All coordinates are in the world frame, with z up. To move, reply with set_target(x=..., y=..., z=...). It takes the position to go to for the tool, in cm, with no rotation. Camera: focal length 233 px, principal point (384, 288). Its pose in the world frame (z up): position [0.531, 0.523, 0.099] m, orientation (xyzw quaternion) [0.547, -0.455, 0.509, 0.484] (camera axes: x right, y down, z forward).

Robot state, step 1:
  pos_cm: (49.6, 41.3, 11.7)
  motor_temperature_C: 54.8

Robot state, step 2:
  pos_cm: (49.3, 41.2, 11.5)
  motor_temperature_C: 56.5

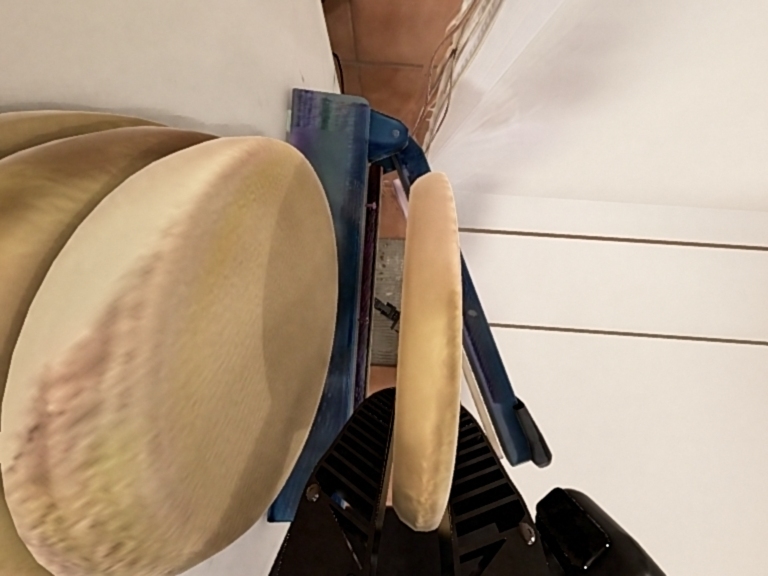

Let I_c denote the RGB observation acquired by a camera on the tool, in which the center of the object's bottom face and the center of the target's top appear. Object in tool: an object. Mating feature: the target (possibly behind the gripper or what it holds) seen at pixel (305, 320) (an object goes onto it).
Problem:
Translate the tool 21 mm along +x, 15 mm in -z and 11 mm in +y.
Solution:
set_target(x=51.4, y=42.3, z=10.0)
